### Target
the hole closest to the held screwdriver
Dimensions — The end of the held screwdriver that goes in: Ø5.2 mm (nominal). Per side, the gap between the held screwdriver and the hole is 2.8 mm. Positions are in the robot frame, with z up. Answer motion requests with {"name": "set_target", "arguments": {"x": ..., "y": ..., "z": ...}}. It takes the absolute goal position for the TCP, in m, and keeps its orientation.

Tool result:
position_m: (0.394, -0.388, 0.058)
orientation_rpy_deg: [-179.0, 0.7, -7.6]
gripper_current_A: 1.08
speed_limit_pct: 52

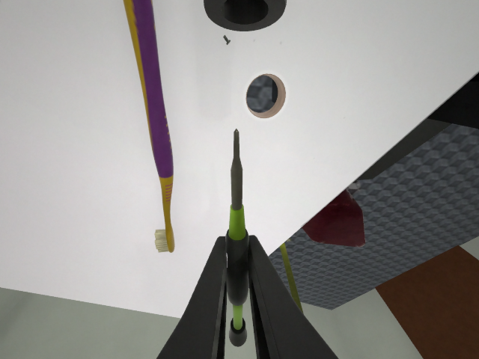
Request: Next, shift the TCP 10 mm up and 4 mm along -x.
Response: {"name": "set_target", "arguments": {"x": 0.390, "y": -0.388, "z": 0.068}}
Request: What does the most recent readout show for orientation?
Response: [-179.0, 0.7, -7.6]
